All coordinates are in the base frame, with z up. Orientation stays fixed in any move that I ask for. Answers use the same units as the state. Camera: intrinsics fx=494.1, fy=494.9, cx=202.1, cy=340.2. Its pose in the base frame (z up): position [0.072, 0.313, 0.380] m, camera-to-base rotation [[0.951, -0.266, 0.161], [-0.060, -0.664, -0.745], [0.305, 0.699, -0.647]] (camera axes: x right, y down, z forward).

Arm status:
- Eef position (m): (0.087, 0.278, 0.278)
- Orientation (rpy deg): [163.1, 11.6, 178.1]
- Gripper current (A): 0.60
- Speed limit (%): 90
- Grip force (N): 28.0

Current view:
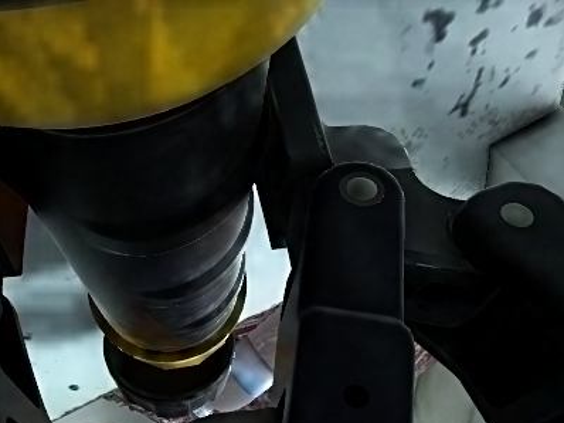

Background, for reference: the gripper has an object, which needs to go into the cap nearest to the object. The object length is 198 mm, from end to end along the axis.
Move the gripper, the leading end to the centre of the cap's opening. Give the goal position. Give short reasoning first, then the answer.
Now at (0.087, 0.278, 0.278)
Move by (-0.003, -0.018, -0.001)
x: 0.087 - 0.003 = 0.084
y: 0.278 - 0.018 = 0.260
z: 0.278 - 0.001 = 0.277
Answer: (0.084, 0.260, 0.277)

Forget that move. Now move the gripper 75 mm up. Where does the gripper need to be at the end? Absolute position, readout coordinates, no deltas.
(0.087, 0.278, 0.353)
